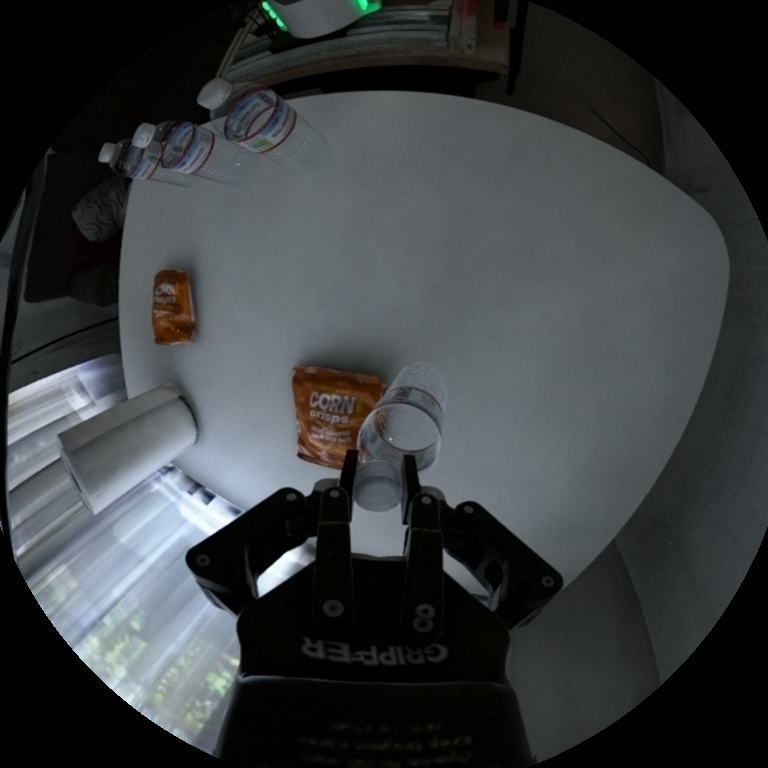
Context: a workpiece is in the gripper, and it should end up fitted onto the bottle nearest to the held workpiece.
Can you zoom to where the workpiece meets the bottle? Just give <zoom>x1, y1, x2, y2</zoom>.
<zoom>310, 390, 450, 530</zoom>
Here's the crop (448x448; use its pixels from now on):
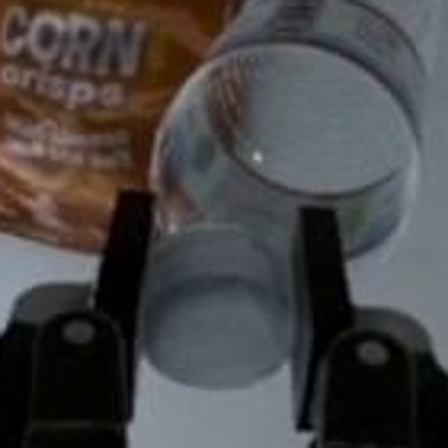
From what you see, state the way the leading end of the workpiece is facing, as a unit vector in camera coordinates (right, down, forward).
[-0.02, -0.33, 0.94]
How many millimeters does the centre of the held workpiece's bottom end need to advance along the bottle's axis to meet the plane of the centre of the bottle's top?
23.4 mm
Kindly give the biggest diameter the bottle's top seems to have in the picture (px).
142 px
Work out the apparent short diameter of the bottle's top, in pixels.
110 px
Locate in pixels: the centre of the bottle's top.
[247, 259]
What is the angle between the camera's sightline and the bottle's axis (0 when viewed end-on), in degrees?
39 degrees
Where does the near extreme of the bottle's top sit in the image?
[271, 206]
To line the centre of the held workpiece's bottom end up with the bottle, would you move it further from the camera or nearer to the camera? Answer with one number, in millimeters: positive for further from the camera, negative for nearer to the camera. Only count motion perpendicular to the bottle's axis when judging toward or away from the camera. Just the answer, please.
+10.2
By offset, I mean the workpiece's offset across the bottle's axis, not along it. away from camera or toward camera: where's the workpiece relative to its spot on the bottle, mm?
toward camera, 10.2 mm
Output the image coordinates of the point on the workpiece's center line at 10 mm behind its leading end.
[216, 321]
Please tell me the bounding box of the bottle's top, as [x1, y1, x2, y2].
[179, 200, 318, 314]
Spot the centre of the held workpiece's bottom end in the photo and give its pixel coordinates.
[216, 285]
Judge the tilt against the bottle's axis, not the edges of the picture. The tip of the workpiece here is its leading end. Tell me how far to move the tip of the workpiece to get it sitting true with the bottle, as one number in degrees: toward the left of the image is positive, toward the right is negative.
-15°
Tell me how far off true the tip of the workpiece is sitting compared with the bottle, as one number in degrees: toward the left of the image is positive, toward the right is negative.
15°
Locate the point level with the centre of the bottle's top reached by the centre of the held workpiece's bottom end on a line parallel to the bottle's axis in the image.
[247, 217]
